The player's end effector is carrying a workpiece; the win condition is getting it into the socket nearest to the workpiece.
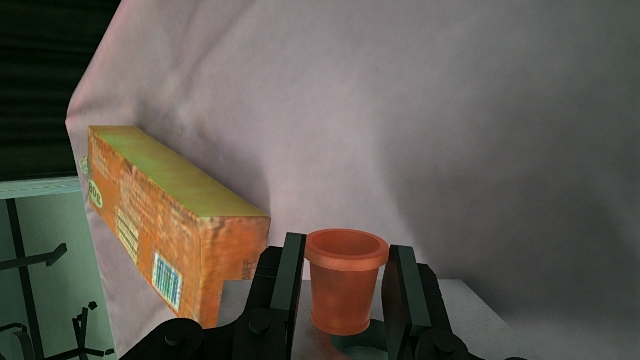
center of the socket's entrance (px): (369, 338)
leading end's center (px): (340, 319)
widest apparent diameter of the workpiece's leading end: 59 px
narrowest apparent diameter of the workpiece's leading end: 31 px
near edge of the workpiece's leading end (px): (337, 336)
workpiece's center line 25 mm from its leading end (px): (344, 254)
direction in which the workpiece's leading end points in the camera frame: [-0.05, 0.97, 0.22]
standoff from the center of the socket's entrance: 1.9 mm
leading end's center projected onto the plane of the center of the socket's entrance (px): (339, 324)
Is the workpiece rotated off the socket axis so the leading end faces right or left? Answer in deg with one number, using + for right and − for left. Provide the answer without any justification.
0
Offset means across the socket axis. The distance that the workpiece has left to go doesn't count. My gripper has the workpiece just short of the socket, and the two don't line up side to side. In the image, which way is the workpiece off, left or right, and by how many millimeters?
Left, 10.6 mm
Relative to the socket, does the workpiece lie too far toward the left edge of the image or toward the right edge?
It lies too far toward the left edge.
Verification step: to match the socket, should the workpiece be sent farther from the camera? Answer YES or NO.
NO
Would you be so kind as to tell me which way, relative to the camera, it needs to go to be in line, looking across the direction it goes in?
Toward the camera
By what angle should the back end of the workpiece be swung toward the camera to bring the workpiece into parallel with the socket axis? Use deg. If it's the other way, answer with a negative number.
-1
